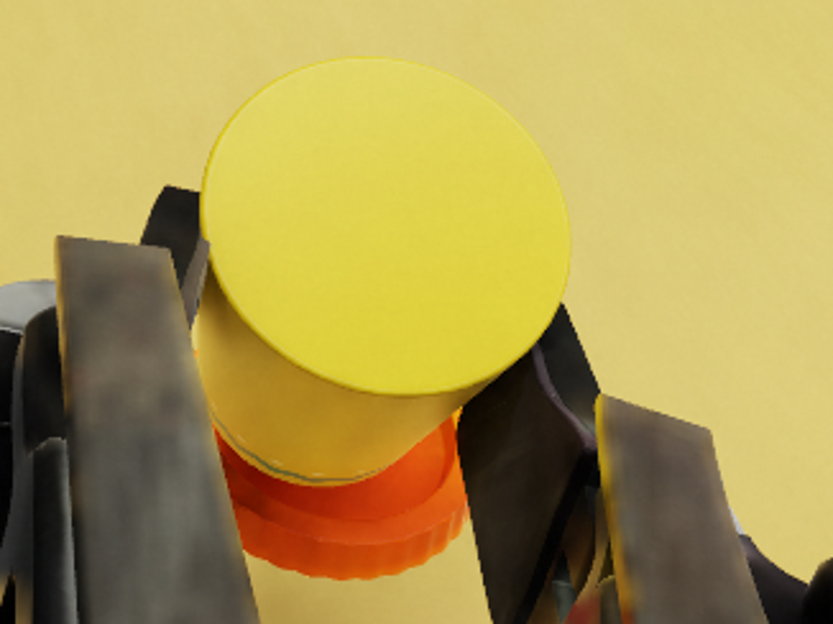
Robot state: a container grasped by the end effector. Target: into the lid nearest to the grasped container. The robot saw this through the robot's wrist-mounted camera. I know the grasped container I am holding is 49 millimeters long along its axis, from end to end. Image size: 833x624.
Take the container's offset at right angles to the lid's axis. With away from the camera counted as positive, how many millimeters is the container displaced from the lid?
-6.2 mm
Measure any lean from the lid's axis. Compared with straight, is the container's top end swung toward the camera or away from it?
The top end is swung toward the camera.
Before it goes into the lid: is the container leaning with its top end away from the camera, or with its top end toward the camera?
toward
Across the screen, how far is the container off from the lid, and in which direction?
4.2 mm to the left
